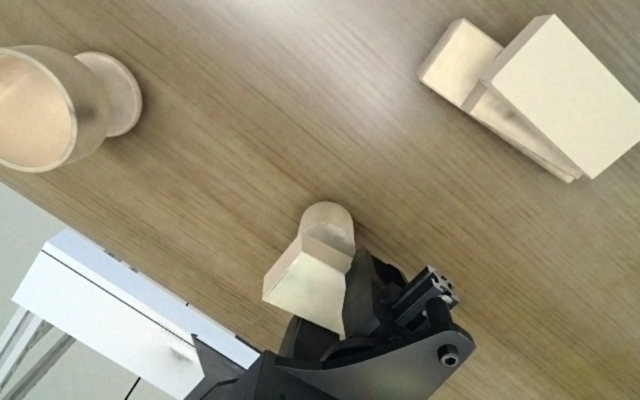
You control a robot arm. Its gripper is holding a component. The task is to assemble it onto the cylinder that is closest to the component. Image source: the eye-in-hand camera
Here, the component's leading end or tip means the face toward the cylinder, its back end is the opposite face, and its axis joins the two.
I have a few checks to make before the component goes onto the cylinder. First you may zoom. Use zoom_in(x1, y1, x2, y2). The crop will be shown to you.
zoom_in(210, 170, 440, 400)
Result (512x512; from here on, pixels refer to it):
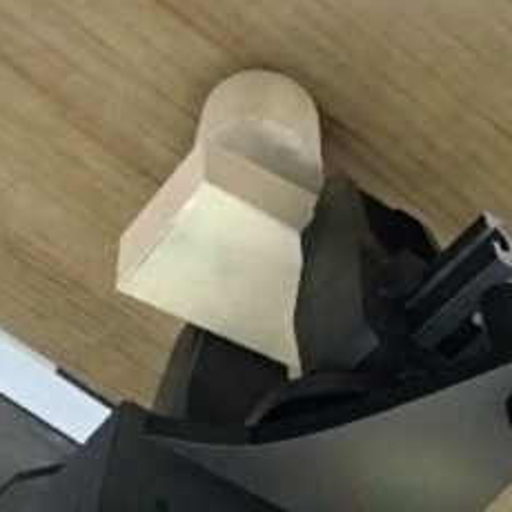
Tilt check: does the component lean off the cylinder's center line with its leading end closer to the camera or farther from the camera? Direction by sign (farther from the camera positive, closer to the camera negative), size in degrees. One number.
-9
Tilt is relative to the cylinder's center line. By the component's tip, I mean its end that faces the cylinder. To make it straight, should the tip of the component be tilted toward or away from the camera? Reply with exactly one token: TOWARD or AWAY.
AWAY
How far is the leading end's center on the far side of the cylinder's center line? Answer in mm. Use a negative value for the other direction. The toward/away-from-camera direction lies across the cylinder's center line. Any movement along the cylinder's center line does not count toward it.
7.0
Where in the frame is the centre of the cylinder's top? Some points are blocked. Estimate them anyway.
[255, 180]
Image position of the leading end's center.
[286, 251]
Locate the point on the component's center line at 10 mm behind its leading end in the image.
[290, 286]
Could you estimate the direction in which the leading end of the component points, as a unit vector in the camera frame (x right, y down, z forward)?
[-0.05, -0.51, 0.86]
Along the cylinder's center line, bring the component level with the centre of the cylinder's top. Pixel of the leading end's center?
[287, 209]
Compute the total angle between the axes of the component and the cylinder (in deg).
11 deg
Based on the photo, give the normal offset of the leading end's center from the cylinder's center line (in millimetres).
10.1 mm
